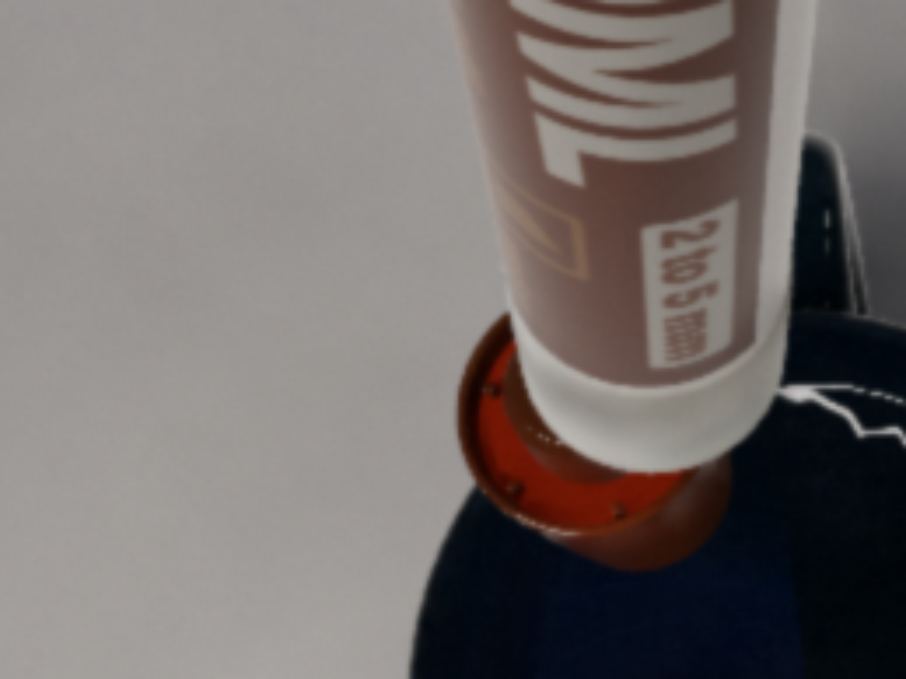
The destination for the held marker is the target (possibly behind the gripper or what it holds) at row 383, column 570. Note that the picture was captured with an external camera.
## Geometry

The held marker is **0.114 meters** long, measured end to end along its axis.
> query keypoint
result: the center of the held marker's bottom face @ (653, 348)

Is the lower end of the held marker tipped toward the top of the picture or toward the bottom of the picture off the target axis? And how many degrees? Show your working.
Lower end at (653, 348)
30 mm back along its center line: (642, 160)
If it were straight, that would be at (560, 185)
The difference has a component of 24.5 px toward the top of the picture
At about 16.94 px/mm, that's 24.5 / 16.94 = 1.4 mm
Its upper end leans asin(1.4 / 30) = 3° that way, so its lower end points toward the bottom of the picture
Answer: down, 3 degrees
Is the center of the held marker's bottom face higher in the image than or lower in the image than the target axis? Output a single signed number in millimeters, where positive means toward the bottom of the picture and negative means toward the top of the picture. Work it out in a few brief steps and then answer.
Lower end at (653, 348), target at (570, 383)
Gap along the axis ≈ 2.3 mm
Pushed straight on, it lands at (658, 358)
Its miss has a component of 21.7 px toward the top of the picture
Scale that way ≈ 13.96 px/mm
Offset = 21.7 / 13.96 = 1.6 mm
Answer: -1.6
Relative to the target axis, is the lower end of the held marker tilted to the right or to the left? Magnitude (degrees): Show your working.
Lower end at (653, 348)
30 mm back along its center line: (642, 160)
If it were straight, that would be at (560, 185)
The difference has a component of 79.8 px to the right
At about 17.98 px/mm, that's 79.8 / 17.98 = 4.4 mm
Its upper end leans asin(4.4 / 30) = 8° that way, so its lower end points to the left
Answer: left, 8 degrees
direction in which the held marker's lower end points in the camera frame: [-0.04, 0.38, 0.92]
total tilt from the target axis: 9 degrees
